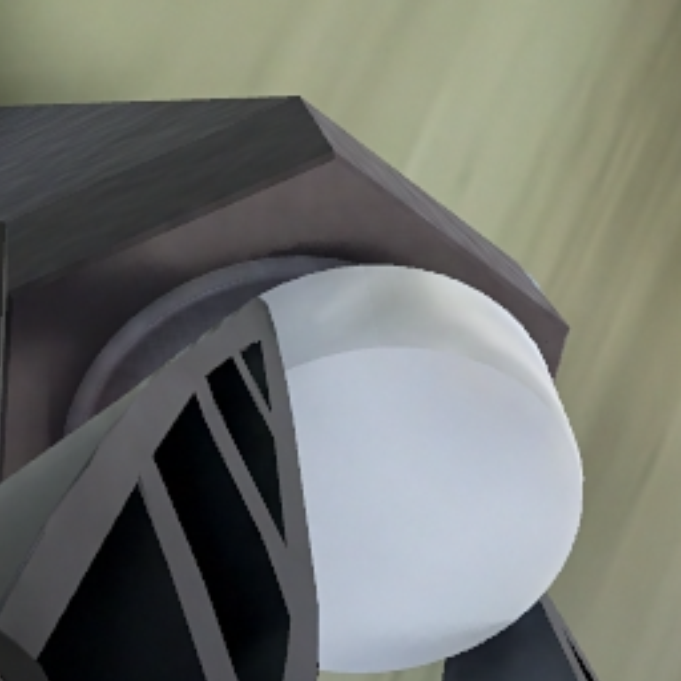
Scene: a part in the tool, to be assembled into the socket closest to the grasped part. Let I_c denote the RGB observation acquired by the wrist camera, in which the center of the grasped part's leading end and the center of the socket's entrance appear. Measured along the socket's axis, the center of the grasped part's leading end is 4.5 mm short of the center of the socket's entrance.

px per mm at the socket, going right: 11.5
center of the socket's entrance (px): (283,456)
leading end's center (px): (363,435)
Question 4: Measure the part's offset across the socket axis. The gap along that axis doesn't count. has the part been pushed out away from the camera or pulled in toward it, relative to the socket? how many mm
pulled in toward the camera, 2 mm
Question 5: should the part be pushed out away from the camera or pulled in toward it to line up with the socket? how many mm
pushed out away from the camera, 2 mm
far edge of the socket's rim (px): (341,597)
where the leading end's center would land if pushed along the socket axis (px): (351,409)
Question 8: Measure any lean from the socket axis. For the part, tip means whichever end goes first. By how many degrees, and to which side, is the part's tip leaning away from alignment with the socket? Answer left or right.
8 degrees, right
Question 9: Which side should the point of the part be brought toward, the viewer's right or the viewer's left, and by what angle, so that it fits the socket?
The viewer's left, 8°
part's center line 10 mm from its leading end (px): (377,508)
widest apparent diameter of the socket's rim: 402 px
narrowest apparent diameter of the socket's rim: 332 px
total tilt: 8 degrees
